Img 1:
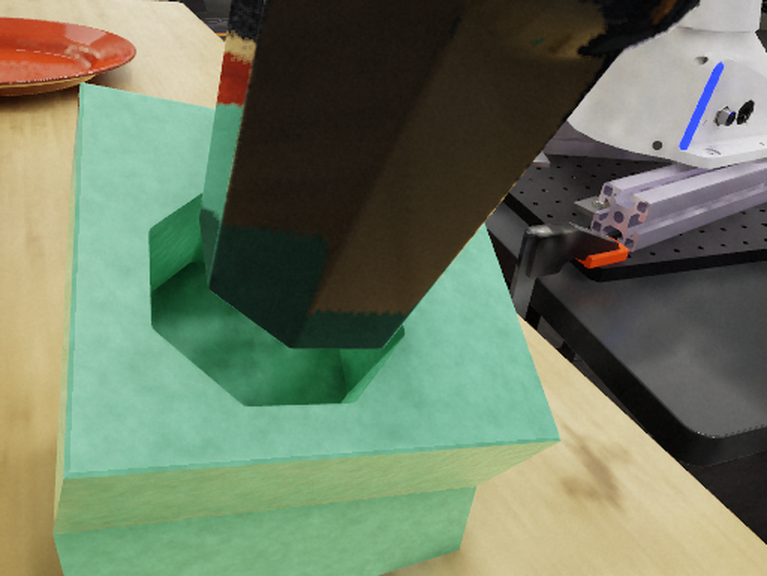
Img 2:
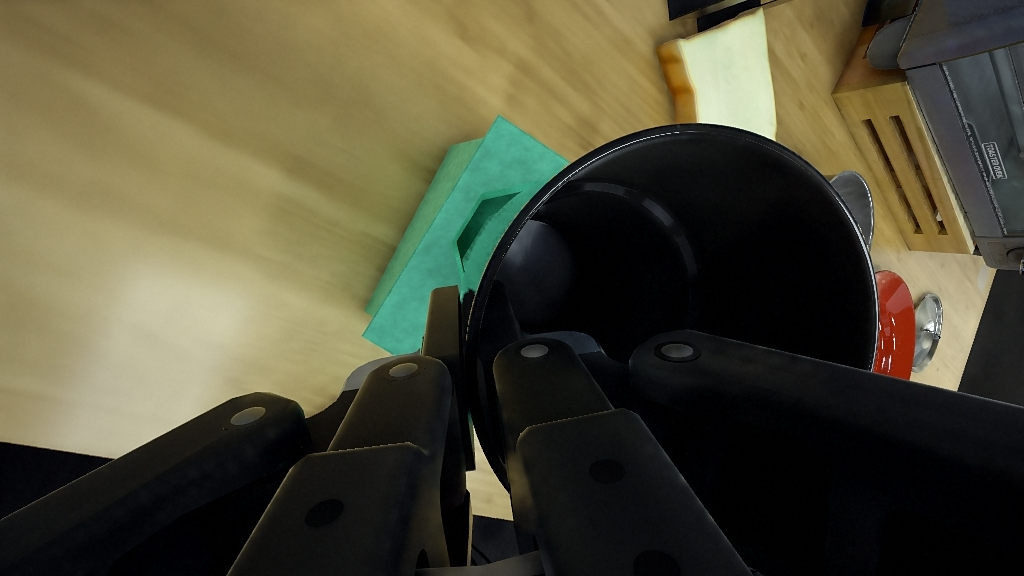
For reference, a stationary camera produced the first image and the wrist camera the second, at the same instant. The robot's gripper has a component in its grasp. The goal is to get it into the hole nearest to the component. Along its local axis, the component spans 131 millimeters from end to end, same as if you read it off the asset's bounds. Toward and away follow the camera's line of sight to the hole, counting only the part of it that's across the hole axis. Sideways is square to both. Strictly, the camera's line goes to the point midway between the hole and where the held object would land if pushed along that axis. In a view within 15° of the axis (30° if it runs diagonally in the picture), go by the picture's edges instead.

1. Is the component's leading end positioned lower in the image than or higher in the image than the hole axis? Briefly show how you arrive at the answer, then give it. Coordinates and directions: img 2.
Leading end at (524, 269), hole at (524, 254)
Gap along the axis ≈ 5.9 mm
Pushed straight in, it lands at (523, 268)
Its miss has a component of 14.6 px toward the bottom of the picture
Scale that way ≈ 2.27 px/mm
Offset = 14.6 / 2.27 = 6.4 mm
Final answer: Lower
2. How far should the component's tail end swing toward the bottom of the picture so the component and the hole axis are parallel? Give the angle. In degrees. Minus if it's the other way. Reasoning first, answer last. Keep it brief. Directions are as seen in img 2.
Leading end at (524, 269)
50 mm back along its center line: (557, 286)
If it were straight, that would be at (537, 277)
The difference has a component of 9.0 px toward the bottom of the picture
At about 3.03 px/mm, that's 9.0 / 3.03 = 3.0 mm
Its tail end leans asin(3.0 / 50) = 3° that way, so its leading end points toward the top of the picture
Final answer: -3
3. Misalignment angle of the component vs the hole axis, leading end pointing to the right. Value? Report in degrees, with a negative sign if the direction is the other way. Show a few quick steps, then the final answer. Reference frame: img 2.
Leading end at (524, 269)
50 mm back along its center line: (557, 286)
If it were straight, that would be at (537, 277)
The difference has a component of 20.2 px to the right
At about 3.02 px/mm, that's 20.2 / 3.02 = 6.7 mm
Its tail end leans asin(6.7 / 50) = 8° that way, so its leading end points to the left
Final answer: -8
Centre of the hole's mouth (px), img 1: (284, 284)
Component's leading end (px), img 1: (313, 261)
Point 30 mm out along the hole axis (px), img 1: (331, 205)
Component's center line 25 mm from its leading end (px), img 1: (349, 180)
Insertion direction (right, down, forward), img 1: [-0.43, 0.52, 0.73]
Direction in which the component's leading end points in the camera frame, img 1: [-0.38, 0.64, 0.67]
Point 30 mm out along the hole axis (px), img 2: (531, 256)
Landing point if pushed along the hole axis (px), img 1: (304, 275)
